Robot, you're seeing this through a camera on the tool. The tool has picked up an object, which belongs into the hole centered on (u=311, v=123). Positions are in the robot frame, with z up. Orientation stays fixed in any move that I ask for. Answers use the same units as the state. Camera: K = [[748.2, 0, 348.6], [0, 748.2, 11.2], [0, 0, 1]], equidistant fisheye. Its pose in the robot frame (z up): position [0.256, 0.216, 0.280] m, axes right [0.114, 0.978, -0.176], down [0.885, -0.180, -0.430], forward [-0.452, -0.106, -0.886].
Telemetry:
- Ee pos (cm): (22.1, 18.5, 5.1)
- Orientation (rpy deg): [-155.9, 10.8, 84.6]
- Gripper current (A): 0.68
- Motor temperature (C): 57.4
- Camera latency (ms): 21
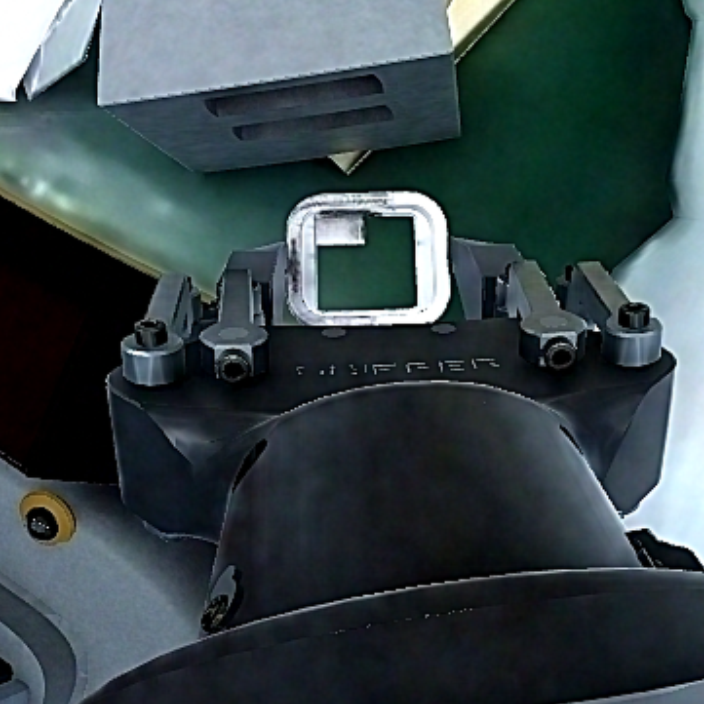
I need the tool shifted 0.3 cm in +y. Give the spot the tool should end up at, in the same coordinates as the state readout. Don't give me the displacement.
(22.1, 18.8, 5.1)
